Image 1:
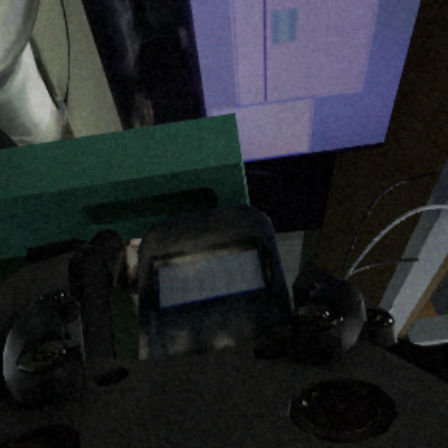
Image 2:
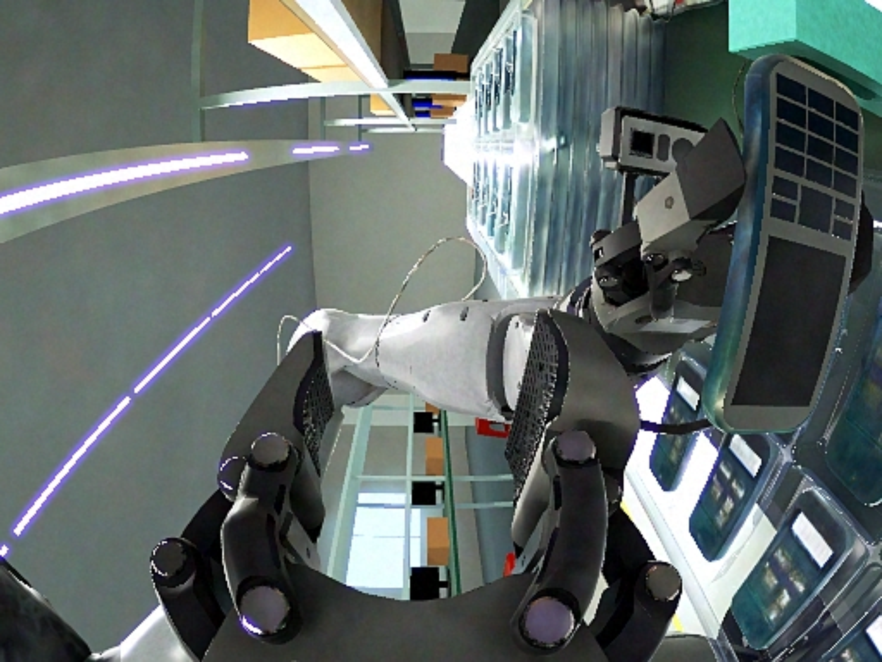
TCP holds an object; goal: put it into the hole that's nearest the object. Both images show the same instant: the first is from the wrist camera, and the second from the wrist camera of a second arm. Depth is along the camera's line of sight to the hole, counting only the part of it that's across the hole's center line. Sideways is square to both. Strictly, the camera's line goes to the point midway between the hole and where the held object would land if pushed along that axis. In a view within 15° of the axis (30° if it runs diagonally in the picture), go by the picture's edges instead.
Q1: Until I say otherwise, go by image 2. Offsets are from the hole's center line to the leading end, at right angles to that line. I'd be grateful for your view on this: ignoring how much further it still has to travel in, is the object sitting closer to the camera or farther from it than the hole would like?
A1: closer
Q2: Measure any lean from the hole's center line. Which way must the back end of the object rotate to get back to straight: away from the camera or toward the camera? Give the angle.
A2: Away from the camera, 8°
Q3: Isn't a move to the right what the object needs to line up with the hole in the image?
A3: Yes
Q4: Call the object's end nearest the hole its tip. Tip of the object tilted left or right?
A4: Left
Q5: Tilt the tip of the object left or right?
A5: Right
